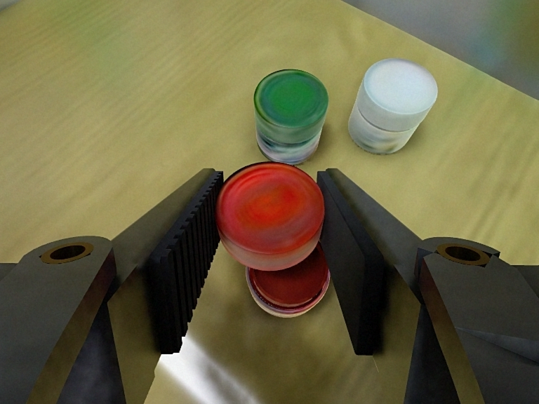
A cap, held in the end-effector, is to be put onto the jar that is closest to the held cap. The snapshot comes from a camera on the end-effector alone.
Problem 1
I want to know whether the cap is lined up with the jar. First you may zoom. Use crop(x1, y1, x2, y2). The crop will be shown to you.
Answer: crop(200, 150, 390, 340)
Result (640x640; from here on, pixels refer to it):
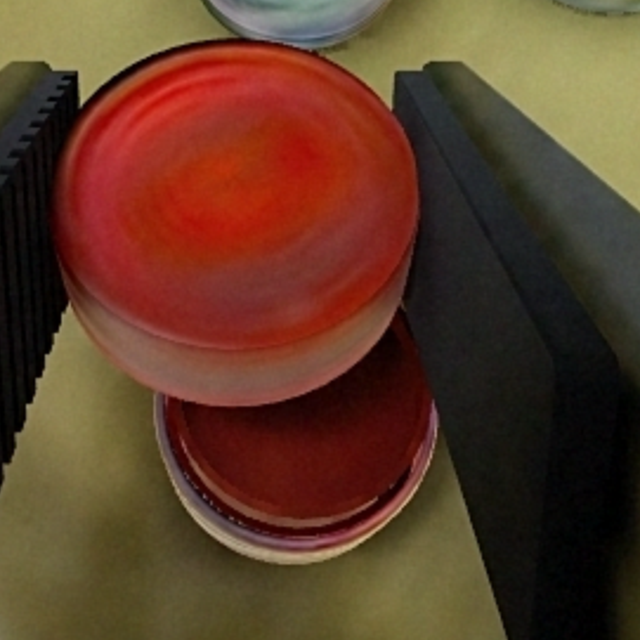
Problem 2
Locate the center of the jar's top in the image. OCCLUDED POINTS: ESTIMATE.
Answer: (301, 382)
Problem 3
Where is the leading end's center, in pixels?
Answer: (234, 244)
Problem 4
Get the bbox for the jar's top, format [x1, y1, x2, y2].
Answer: [170, 258, 432, 518]
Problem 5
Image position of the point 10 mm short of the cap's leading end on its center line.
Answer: (233, 188)
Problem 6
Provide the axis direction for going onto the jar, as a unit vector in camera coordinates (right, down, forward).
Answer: [0.00, 0.40, 0.92]
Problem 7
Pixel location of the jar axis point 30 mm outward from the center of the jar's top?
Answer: (322, 300)
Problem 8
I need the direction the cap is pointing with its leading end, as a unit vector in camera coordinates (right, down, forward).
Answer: [0.01, 0.55, 0.83]
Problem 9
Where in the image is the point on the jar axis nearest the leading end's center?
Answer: (310, 346)
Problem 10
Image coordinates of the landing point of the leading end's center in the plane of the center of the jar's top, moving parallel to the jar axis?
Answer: (234, 290)
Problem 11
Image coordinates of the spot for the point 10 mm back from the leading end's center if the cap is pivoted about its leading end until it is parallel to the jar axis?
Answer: (234, 206)
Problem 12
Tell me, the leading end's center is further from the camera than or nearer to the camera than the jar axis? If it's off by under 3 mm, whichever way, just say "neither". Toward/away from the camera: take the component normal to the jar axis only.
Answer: further
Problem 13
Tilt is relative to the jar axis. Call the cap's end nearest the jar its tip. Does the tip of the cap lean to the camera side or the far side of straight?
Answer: It leans to the camera side, by 10°.
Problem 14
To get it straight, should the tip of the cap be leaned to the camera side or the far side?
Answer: Lean it 10° to the far side.
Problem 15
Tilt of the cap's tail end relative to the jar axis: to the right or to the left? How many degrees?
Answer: 2 degrees left
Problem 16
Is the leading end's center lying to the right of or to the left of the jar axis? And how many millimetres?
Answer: 8.2 mm left
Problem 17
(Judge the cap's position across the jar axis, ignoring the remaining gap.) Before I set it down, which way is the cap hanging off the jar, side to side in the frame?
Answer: Left
